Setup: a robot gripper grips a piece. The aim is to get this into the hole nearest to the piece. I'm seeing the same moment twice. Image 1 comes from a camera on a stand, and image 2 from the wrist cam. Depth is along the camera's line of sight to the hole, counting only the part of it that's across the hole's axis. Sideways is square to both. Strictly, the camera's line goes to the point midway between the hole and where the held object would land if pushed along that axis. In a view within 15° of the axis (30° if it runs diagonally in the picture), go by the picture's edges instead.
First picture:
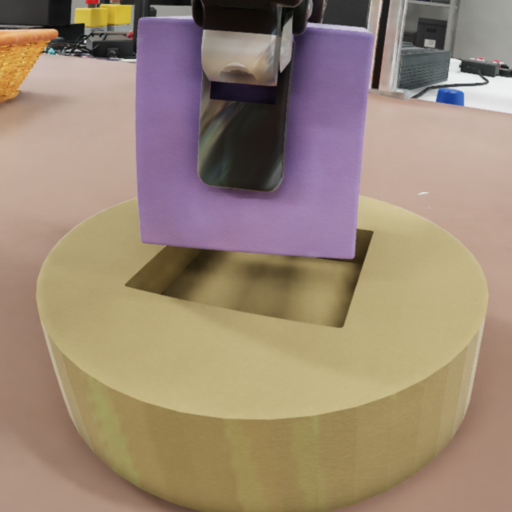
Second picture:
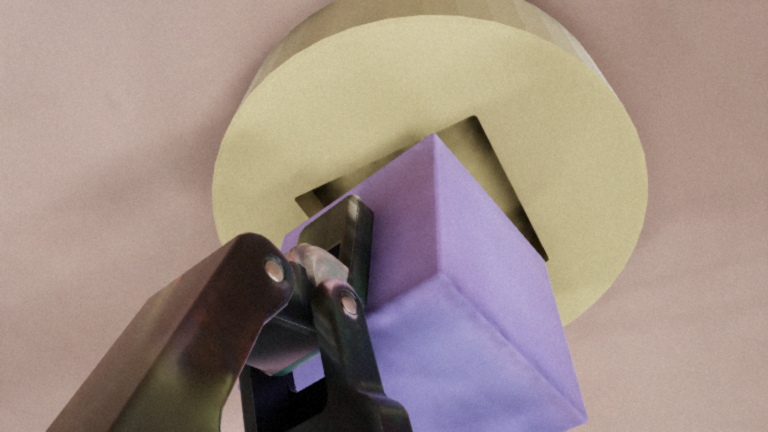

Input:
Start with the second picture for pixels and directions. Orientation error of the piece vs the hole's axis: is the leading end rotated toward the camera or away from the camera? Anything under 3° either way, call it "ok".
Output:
ok
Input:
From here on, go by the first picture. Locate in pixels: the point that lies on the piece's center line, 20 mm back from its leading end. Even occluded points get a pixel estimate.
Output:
x=260, y=153
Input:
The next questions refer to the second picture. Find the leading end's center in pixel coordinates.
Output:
x=414, y=247
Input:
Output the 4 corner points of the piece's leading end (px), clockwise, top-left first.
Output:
x=283, y=235, x=433, y=130, x=545, y=260, x=399, y=337
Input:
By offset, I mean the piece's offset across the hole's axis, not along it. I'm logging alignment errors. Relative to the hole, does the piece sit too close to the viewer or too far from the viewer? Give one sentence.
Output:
It sits too close to the viewer.
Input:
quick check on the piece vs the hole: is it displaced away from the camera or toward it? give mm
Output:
toward the camera, 3.1 mm
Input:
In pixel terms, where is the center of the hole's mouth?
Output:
x=425, y=230
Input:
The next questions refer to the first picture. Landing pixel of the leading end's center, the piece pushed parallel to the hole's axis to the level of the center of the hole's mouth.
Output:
x=259, y=249
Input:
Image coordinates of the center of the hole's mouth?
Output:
x=261, y=256
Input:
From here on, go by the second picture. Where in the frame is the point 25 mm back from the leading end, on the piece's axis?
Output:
x=414, y=301
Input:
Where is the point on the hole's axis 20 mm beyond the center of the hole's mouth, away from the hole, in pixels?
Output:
x=426, y=269
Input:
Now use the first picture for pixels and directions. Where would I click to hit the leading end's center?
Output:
x=259, y=213
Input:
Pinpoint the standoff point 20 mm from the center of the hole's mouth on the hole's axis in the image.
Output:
x=260, y=199
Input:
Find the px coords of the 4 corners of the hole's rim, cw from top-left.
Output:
x=123, y=285, x=209, y=207, x=374, y=230, x=342, y=328
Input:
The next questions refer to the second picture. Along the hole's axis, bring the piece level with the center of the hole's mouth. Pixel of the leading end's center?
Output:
x=414, y=223
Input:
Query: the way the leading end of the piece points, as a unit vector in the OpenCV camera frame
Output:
[0.05, -0.58, 0.81]
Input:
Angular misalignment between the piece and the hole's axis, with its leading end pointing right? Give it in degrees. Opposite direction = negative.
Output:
+1
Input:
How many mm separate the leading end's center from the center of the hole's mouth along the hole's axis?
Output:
13.0 mm
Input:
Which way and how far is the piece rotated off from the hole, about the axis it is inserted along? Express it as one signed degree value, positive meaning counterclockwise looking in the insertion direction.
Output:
+11°
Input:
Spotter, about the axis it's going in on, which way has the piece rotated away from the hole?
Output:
Counterclockwise
